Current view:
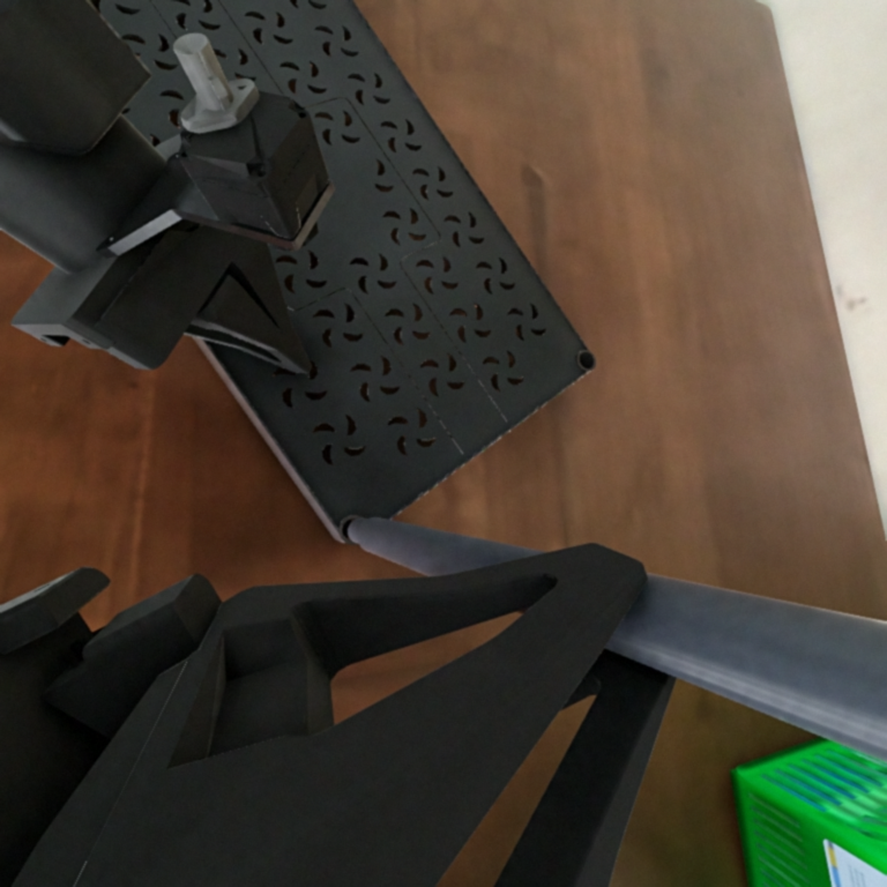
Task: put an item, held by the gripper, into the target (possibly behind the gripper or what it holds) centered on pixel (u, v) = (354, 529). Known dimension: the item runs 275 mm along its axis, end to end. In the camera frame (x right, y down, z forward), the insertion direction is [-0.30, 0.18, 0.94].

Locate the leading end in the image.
(360, 530)
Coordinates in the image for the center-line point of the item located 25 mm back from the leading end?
(379, 536)
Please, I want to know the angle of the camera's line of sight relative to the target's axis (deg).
5.6°
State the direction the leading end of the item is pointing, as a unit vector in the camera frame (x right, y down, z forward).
[-0.53, 0.07, 0.85]
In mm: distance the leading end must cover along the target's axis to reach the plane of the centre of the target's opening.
Hard to tell when looking along the axis: roughly 13 to 38 mm. A look from the side would help.
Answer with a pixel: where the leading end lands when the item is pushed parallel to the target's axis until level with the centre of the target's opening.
(354, 529)
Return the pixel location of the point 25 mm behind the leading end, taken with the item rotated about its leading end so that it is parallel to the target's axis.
(366, 531)
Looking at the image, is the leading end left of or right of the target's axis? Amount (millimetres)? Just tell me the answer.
right, 0.1 mm
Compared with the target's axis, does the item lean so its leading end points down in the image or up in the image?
up
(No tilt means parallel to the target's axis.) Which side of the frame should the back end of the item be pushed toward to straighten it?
Left
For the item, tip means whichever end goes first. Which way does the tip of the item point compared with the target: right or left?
Left
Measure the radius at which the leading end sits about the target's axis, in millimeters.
0.2 mm
